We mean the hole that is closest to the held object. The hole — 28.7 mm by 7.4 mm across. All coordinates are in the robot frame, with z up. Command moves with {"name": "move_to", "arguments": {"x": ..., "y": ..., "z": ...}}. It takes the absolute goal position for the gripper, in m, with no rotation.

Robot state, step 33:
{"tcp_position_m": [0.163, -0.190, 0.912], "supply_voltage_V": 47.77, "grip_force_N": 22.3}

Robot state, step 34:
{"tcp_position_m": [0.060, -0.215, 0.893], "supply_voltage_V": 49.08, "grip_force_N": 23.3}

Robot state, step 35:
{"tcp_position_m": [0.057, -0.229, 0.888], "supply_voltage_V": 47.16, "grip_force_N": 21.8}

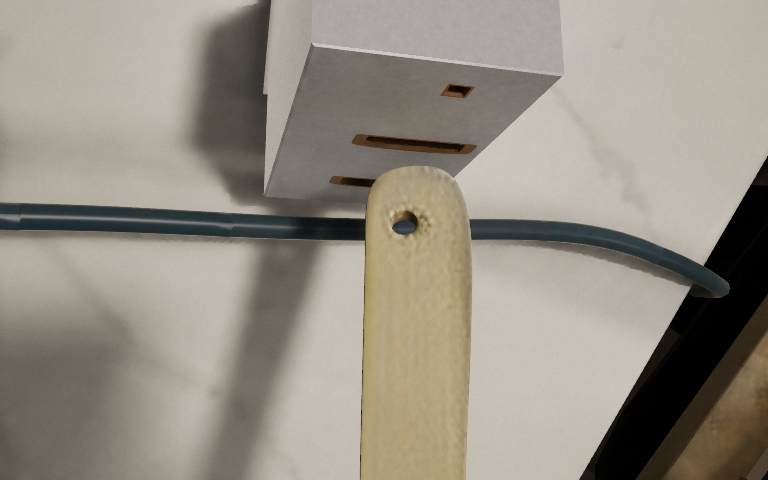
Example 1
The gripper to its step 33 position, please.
{"name": "move_to", "arguments": {"x": 0.163, "y": -0.190, "z": 0.912}}

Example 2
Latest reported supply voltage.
47.16 V

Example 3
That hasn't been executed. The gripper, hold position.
{"name": "move_to", "arguments": {"x": 0.057, "y": -0.229, "z": 0.888}}
